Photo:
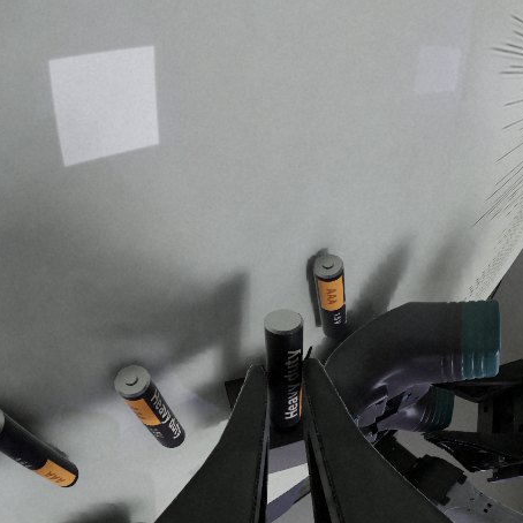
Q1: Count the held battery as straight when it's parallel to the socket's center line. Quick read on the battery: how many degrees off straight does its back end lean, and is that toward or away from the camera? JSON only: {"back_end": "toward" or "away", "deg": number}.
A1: {"back_end": "away", "deg": 12}

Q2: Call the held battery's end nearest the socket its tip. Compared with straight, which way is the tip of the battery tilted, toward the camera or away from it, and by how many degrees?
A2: Toward the camera, 12°

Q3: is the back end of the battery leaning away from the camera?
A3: yes
